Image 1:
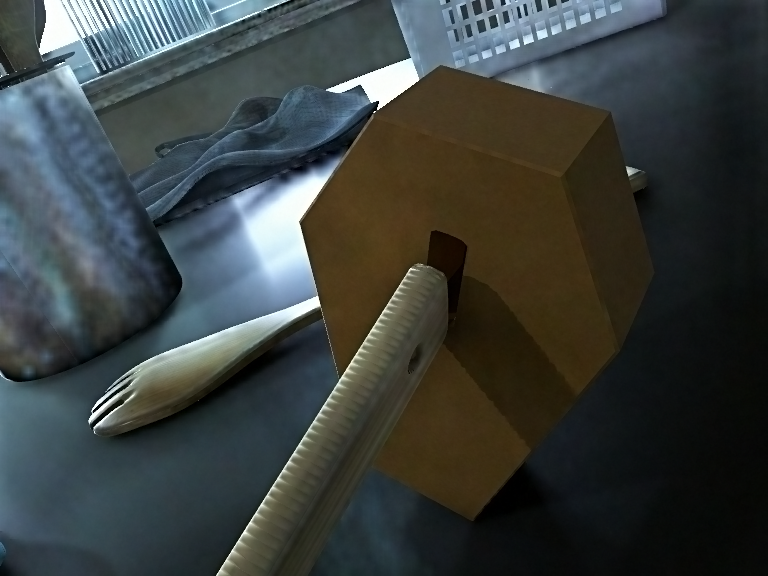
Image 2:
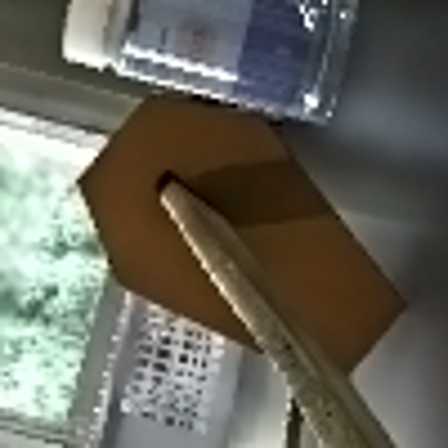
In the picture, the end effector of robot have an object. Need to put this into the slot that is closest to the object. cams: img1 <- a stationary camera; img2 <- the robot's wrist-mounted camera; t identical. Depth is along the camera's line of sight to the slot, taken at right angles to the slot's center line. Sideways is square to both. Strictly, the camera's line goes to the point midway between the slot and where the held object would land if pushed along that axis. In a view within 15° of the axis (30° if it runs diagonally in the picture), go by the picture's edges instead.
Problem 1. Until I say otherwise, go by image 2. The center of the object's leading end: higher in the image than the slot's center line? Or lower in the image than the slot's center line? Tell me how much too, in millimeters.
1.4 mm lower
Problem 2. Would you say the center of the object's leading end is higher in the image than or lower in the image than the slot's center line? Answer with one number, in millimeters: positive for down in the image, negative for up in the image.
+1.4
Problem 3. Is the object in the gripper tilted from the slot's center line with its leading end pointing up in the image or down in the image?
up
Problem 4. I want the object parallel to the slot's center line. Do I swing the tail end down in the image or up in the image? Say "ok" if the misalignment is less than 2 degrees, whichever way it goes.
up
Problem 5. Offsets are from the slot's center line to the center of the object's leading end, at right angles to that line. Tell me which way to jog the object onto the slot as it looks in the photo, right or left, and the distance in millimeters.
Left, 1.3 millimeters
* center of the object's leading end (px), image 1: [435, 294]
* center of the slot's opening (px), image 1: [442, 281]
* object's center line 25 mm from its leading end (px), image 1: [377, 384]
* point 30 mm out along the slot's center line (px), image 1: [371, 367]
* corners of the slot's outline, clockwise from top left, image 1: [431, 227], [468, 241], [453, 330], [420, 316]
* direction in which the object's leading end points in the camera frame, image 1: [0.50, -0.72, 0.48]
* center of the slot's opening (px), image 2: [188, 201]
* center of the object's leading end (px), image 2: [192, 206]
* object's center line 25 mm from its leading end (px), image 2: [205, 229]
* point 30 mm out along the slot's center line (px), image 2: [185, 214]
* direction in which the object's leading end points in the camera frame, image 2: [-0.33, -0.14, 0.94]
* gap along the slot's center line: 2.6 mm
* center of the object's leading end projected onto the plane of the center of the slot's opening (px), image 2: [192, 205]
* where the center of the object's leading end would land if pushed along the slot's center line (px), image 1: [440, 287]
